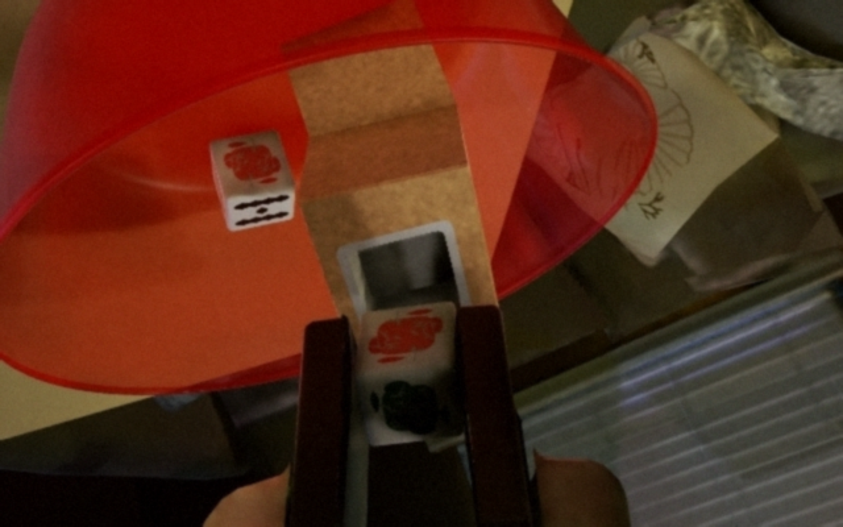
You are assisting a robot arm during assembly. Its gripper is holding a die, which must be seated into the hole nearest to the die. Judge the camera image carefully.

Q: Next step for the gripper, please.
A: Roll the die 7° counterclockwise, as seen from its rear end. Shift the die 0.7 mm left and 5.6 mm towards the camera. Then push it straight in.

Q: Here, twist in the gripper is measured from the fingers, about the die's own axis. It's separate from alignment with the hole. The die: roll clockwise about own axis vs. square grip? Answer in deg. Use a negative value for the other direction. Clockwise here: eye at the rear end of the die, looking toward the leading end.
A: 0

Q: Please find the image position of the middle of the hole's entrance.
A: (405, 281)

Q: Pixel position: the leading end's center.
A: (412, 340)

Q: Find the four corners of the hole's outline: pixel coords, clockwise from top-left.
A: (345, 250), (443, 230), (463, 311), (371, 329)

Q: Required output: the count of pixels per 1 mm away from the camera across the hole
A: 4.7

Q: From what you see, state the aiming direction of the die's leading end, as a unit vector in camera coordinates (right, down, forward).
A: [-0.01, -0.56, 0.83]

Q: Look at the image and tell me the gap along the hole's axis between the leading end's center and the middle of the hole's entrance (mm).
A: 9.6

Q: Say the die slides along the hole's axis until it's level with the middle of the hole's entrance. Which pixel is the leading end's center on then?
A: (410, 307)

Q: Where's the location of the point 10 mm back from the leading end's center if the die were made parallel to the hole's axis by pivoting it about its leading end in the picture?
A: (414, 380)
